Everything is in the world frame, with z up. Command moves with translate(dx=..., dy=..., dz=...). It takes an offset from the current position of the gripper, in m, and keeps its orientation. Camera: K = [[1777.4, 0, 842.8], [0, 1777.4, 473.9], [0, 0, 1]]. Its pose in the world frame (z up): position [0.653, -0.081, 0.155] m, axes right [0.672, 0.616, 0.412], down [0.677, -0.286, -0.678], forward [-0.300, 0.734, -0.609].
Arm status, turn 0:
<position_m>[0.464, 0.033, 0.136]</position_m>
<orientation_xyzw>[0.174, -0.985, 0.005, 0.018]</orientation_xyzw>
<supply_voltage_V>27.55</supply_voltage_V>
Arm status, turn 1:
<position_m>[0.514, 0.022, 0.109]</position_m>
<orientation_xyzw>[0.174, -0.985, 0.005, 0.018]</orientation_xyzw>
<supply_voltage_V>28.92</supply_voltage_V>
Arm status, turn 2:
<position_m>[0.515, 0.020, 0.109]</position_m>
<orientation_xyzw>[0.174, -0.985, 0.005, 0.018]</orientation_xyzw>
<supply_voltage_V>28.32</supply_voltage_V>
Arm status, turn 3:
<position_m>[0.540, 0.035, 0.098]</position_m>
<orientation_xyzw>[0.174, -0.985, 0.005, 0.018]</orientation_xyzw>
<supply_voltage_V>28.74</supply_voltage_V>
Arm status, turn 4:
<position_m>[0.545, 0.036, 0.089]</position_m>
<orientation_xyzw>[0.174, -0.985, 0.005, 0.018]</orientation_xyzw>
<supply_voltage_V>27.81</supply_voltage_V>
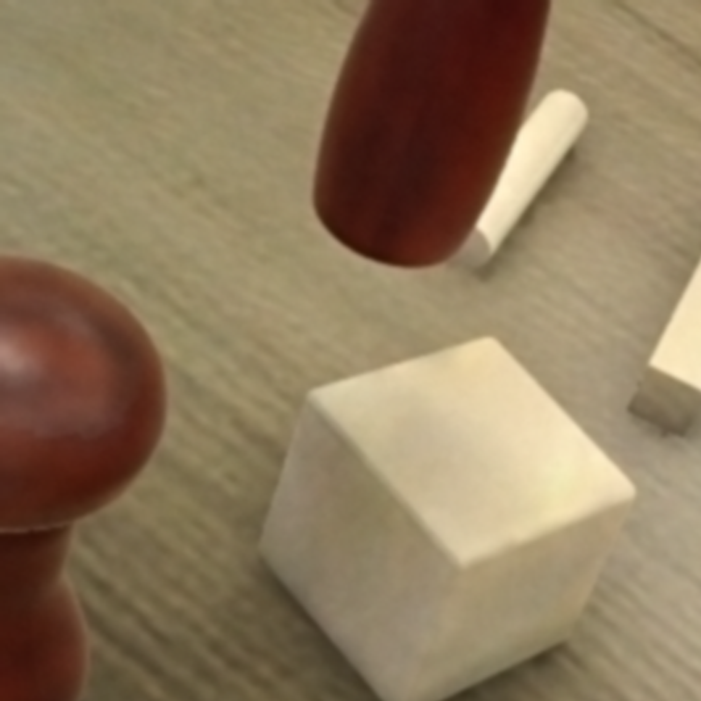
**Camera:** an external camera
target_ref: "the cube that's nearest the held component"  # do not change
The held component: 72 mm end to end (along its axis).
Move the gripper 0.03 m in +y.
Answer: translate(dx=0.000, dy=0.030, dz=0.000)

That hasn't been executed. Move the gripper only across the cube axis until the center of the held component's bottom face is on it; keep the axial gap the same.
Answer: translate(dx=0.015, dy=0.010, dz=0.000)
